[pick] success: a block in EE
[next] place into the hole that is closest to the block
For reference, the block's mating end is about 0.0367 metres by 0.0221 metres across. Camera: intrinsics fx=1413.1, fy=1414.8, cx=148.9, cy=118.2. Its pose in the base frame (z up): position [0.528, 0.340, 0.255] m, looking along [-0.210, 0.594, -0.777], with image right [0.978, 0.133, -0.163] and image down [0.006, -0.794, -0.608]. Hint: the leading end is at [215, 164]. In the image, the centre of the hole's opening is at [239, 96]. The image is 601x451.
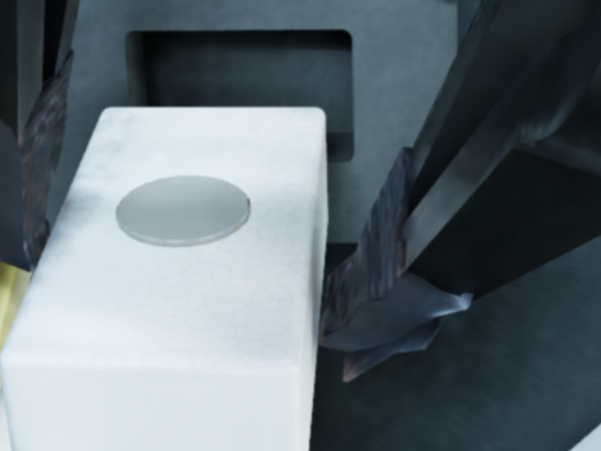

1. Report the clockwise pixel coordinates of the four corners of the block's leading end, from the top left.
[101, 104], [325, 103], [328, 223], [113, 220]
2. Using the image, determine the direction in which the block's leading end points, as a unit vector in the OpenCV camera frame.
[0.15, -0.44, 0.89]
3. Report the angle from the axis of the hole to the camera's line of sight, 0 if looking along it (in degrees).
22
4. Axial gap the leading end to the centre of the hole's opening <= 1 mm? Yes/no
no
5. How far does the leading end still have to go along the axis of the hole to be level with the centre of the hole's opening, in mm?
7 mm
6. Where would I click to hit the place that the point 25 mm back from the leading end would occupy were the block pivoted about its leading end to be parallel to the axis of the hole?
[189, 228]
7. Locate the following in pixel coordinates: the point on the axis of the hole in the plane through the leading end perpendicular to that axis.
[233, 111]
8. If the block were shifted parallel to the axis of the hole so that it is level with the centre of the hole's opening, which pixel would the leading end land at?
[222, 148]
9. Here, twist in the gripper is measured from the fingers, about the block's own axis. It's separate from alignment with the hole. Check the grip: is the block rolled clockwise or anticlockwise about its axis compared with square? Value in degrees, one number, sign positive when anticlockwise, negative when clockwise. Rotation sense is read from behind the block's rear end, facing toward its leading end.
18
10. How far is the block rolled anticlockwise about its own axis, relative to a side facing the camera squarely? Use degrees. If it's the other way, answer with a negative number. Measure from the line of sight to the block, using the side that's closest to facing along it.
15
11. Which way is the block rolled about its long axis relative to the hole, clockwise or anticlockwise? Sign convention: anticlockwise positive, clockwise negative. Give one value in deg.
-1
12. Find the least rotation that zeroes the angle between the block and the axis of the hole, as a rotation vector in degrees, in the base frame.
[-5, -1, -2]
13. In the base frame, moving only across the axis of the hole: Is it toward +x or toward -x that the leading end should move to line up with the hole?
+x
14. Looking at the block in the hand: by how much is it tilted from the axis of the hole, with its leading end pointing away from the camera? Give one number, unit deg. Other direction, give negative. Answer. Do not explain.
-4
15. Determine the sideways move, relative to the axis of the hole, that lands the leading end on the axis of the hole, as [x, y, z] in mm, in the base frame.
[3.3, 4.9, 8.0]
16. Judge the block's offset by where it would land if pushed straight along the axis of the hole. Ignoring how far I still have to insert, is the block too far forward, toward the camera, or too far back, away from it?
It's too far back.
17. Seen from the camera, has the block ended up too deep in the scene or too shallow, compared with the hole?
Too deep
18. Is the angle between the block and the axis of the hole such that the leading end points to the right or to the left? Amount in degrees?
4° left
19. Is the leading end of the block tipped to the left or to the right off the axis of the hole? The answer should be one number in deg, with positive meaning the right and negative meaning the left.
-4
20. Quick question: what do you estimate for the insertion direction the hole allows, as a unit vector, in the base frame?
[0.00, 0.85, -0.53]
